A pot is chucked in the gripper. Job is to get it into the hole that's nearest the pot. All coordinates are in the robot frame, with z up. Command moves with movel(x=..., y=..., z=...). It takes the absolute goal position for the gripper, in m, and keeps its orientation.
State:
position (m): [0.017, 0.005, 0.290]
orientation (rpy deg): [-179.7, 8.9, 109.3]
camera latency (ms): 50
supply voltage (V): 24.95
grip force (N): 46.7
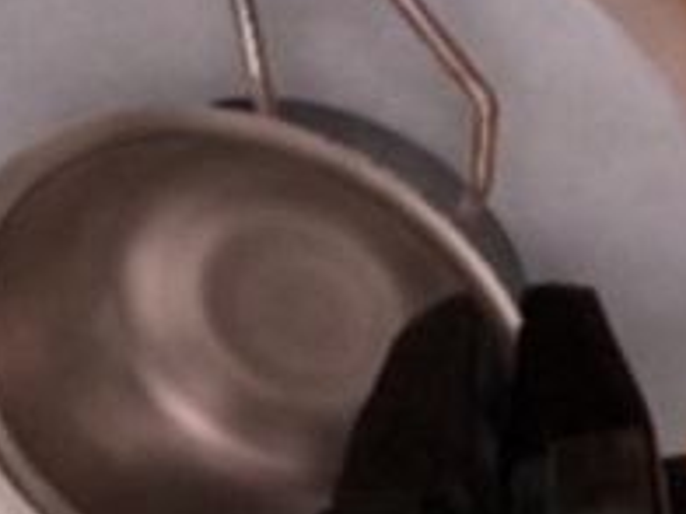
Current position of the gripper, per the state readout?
[0.017, 0.005, 0.290]
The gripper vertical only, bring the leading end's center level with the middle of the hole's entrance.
movel(x=0.017, y=0.005, z=0.284)
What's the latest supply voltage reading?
24.95 V
